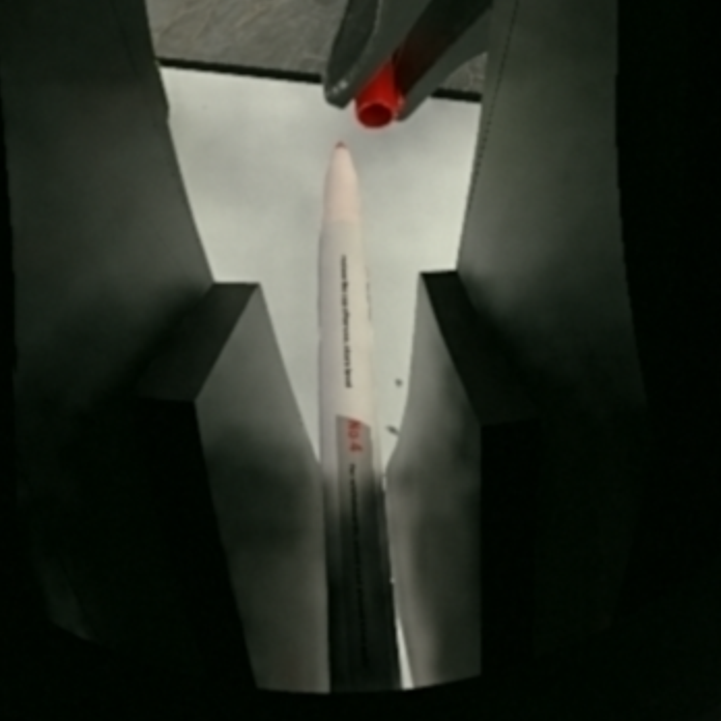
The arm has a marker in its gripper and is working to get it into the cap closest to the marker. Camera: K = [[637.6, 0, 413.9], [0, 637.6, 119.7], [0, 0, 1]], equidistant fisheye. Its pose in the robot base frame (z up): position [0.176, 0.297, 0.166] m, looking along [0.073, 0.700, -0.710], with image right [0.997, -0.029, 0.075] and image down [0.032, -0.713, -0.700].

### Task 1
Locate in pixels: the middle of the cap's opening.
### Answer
(375, 115)
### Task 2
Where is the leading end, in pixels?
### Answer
(340, 143)
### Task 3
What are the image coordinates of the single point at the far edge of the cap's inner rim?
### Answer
(375, 127)
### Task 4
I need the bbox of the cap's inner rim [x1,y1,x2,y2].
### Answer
[358, 103, 392, 127]
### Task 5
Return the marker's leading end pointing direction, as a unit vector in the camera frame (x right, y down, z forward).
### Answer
[-0.10, -0.58, 0.81]
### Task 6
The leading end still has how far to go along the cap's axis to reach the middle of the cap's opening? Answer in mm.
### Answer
7 mm
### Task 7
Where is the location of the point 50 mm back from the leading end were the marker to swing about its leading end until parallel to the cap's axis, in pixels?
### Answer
(346, 325)
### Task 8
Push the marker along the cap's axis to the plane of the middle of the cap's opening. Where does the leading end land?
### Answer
(340, 122)
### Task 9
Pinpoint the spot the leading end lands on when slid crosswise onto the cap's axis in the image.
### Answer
(377, 136)
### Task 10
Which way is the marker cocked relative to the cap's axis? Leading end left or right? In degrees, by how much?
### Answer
left, 0.2°
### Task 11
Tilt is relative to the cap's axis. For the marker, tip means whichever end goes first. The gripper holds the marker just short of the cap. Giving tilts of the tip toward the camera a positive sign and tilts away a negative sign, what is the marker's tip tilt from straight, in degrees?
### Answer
-11.1°
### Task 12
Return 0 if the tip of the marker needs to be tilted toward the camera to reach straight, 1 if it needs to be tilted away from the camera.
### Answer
0
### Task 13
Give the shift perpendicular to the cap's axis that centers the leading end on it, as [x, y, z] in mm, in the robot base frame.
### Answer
[9.2, 0.6, 2.4]
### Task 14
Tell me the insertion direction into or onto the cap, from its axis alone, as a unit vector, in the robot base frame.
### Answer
[-0.06, 1.00, 0.02]
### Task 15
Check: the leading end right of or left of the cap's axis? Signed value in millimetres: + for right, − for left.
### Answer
-9
